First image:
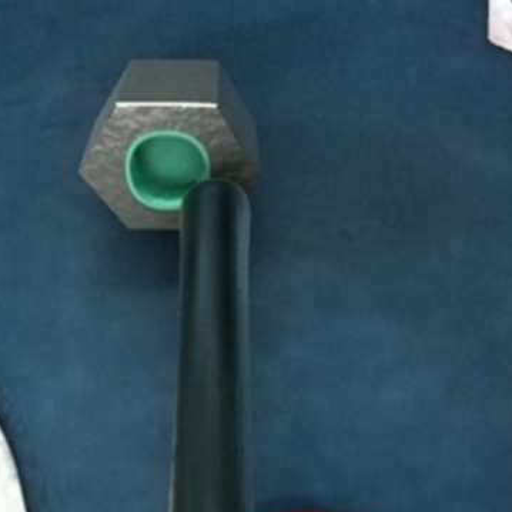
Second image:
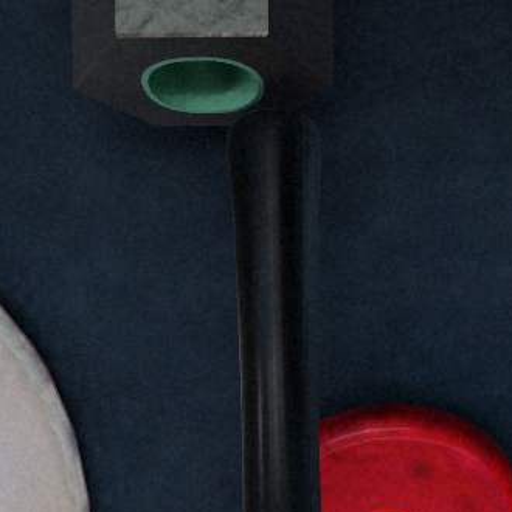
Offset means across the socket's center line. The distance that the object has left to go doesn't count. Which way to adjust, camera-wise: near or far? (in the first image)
Near.
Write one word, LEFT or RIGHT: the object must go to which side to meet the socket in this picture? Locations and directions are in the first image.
LEFT
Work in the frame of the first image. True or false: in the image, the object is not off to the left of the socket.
True
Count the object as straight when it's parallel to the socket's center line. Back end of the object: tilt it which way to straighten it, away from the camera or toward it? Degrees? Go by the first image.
Toward the camera, 2°
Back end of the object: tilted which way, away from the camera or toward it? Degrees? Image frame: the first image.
Away from the camera, 2°
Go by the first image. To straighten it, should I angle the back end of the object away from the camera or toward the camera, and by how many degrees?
Toward the camera, 2 degrees
